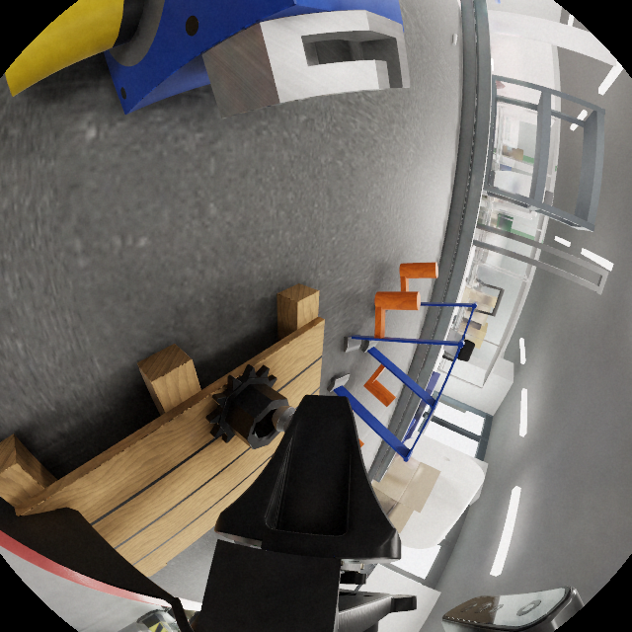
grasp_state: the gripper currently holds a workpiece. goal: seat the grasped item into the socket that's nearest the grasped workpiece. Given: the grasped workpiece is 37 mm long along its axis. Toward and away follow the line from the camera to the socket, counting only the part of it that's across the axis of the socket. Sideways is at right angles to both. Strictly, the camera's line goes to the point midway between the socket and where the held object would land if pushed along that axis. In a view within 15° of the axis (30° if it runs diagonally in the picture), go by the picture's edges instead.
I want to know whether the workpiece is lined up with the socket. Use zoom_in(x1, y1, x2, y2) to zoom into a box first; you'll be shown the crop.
zoom_in(210, 340, 320, 450)
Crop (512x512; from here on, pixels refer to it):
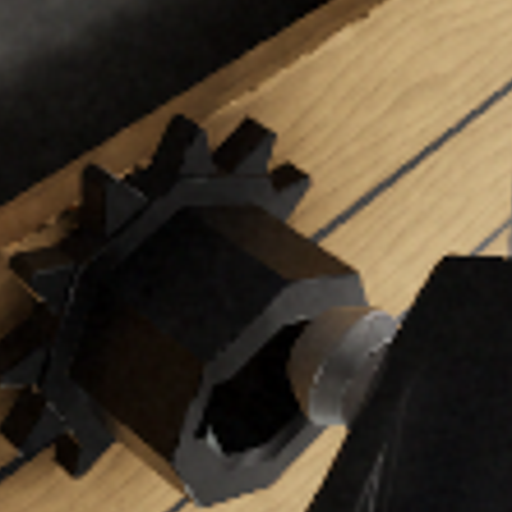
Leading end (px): (317, 345)
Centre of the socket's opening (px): (271, 395)
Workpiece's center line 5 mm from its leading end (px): (349, 366)
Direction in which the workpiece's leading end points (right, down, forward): [-0.81, -0.32, 0.50]
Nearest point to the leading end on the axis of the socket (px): (306, 421)
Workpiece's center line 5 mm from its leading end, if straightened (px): (348, 366)
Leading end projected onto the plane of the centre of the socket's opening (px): (280, 319)
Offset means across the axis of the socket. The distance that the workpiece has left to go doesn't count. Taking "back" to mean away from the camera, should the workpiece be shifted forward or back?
back
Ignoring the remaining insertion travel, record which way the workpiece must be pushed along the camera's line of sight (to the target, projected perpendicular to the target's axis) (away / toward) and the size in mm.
Away, 10.2 mm
